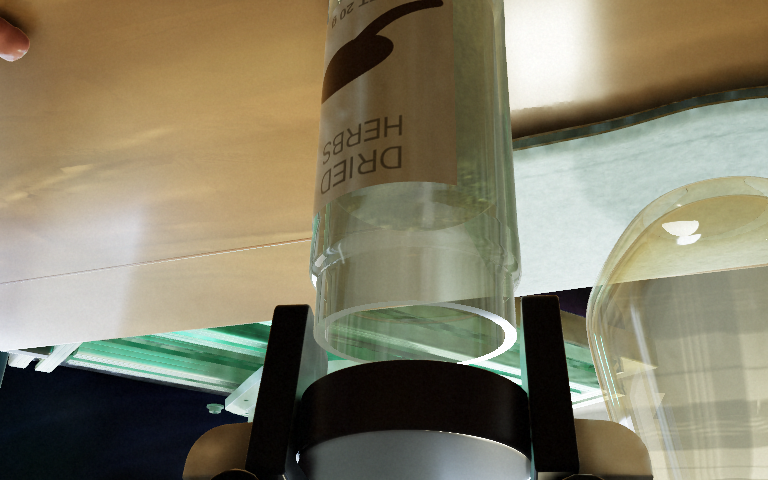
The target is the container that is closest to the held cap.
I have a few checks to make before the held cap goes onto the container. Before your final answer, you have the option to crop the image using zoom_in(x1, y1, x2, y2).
zoom_in(180, 60, 600, 480)
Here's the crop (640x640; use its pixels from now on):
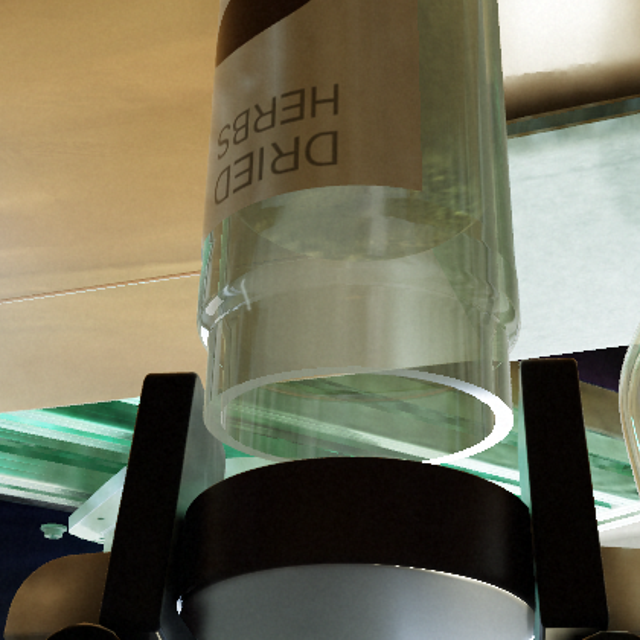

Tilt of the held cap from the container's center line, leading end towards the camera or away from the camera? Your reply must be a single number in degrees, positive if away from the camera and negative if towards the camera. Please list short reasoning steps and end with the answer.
If it were straight, the held cap would be seen about 76° from end-on
It's seen about 68° from end-on
Its back end leans 76 - 68 = 8° towards the camera, so its leading end points away from the camera
Answer: 8

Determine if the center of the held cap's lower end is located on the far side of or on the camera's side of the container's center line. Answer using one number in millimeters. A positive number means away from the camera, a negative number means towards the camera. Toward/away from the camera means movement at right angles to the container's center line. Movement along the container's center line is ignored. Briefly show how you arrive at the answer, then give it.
Leading end at (359, 531), container at (357, 424)
Gap along the axis ≈ 11.6 mm
Pushed straight on, it lands at (359, 443)
Its miss has a component of 18.5 px away from the camera
Scale that way ≈ 2.56 px/mm
Offset = 18.5 / 2.56 = 7.2 mm
Answer: 7.2
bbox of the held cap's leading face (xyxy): [185, 454, 536, 590]
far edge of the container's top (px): (357, 470)
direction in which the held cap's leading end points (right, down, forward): [0.03, -0.82, 0.57]
